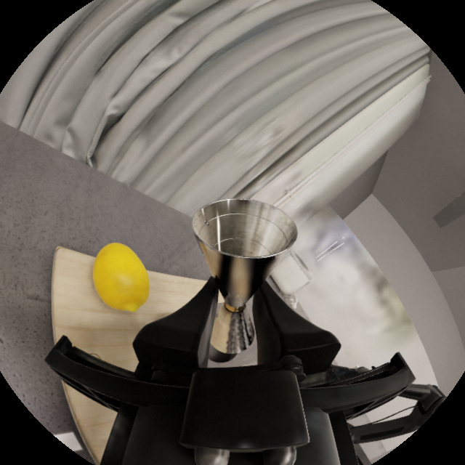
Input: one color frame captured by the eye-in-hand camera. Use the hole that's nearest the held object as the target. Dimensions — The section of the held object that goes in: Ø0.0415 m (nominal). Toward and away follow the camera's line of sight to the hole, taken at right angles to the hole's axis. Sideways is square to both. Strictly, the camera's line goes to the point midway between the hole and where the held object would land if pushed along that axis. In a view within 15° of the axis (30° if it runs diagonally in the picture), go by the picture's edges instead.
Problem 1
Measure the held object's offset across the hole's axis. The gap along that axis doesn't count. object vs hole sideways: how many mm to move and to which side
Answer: 2.2 mm, left
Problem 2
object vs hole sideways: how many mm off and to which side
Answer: 2.2 mm, right
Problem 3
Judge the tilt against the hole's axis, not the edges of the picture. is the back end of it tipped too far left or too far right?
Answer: left
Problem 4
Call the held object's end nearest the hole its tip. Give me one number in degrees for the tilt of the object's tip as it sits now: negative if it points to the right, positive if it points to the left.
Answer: -11.0°
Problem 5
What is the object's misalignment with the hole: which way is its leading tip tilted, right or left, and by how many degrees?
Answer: Right, 11.0 degrees
